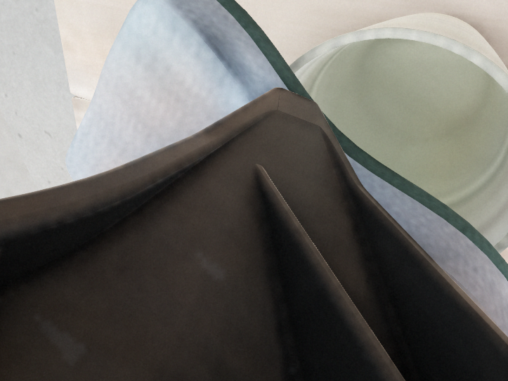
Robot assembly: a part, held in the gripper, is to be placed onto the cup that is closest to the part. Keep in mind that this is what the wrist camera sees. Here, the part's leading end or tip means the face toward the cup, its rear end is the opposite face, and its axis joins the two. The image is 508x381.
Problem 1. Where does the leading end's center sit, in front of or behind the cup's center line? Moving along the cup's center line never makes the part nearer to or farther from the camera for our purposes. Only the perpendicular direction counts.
Behind
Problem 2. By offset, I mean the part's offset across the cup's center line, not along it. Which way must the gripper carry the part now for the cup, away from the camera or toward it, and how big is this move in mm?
Toward the camera, 16.5 mm.
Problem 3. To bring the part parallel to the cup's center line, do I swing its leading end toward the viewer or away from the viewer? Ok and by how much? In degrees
1° toward
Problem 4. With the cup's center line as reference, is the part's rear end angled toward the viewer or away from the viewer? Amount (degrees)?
1° toward
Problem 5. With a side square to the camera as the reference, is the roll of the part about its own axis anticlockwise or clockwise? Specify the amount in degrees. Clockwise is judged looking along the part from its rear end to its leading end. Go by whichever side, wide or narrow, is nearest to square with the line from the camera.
6° clockwise
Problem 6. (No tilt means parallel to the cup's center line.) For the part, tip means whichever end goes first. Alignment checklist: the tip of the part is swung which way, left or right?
right
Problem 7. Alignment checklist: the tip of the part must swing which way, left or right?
left
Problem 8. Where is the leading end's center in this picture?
(290, 205)
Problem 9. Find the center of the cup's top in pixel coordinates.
(378, 174)
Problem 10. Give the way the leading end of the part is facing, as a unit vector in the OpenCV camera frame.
[0.49, -0.46, 0.74]
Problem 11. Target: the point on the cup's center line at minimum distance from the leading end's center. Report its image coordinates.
(370, 193)
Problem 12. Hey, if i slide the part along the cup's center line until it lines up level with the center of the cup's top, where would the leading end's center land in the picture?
(302, 188)
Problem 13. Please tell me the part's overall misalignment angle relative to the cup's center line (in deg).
4
